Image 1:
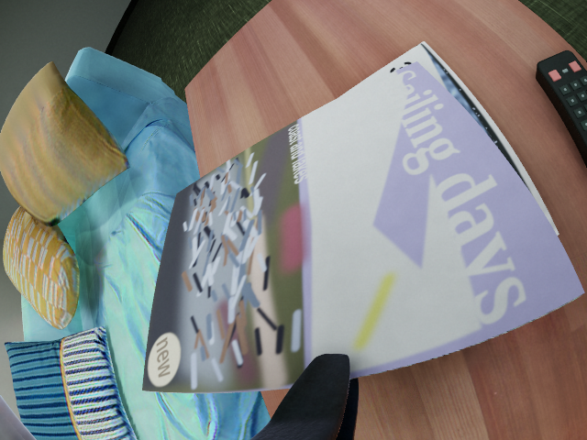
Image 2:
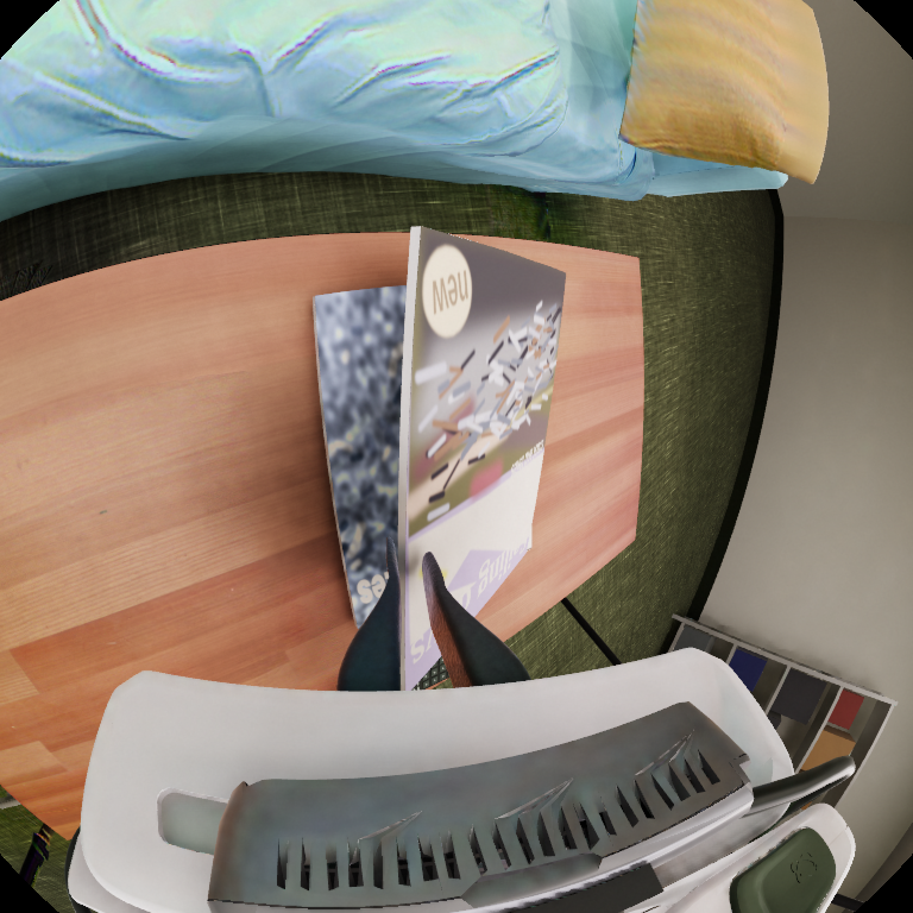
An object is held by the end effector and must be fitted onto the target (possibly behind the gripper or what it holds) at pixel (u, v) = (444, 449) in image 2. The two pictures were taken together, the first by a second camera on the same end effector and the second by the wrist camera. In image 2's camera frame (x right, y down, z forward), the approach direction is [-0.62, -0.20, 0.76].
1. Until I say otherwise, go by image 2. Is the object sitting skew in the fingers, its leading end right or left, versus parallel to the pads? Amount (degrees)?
Hard to tell from this view: somewhere between 67.0 deg left and 29.0 deg left. A closer look or another angle would help.
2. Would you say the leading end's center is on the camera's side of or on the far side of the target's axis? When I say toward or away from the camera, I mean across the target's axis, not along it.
Camera's side
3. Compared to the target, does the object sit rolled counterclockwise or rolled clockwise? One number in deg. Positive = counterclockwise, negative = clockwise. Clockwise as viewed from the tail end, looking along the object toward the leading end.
-2.0
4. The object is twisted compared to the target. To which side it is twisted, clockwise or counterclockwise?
Clockwise
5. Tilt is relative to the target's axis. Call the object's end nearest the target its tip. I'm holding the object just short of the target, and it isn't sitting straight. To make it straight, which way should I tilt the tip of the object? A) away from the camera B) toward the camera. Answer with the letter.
A
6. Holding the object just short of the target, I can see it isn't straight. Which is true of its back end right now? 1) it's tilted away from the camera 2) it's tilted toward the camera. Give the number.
1
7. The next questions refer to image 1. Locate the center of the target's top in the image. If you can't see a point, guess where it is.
(346, 209)
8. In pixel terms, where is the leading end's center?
(289, 222)
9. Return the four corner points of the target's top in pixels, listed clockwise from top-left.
(218, 189), (420, 43), (556, 249), (265, 362)
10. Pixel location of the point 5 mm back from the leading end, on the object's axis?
(284, 218)
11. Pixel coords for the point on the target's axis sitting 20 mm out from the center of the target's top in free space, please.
(335, 205)
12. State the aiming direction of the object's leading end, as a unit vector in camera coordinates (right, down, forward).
[0.52, 0.51, 0.69]
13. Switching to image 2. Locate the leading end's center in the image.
(492, 461)
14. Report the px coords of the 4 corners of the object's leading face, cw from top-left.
(408, 226), (561, 271), (521, 551), (399, 691)
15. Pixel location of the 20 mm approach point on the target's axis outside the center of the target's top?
(460, 454)
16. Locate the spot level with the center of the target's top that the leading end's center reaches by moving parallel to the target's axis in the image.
(425, 441)
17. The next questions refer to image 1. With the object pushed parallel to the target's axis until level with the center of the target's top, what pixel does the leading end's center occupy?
(342, 233)
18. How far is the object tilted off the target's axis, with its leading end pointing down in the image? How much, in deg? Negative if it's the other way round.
22.0
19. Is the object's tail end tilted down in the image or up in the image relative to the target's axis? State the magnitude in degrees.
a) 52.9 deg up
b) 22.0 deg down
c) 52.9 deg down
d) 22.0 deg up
d
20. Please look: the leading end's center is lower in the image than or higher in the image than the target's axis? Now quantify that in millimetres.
20.4 mm lower
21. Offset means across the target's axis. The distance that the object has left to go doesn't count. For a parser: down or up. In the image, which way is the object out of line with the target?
down
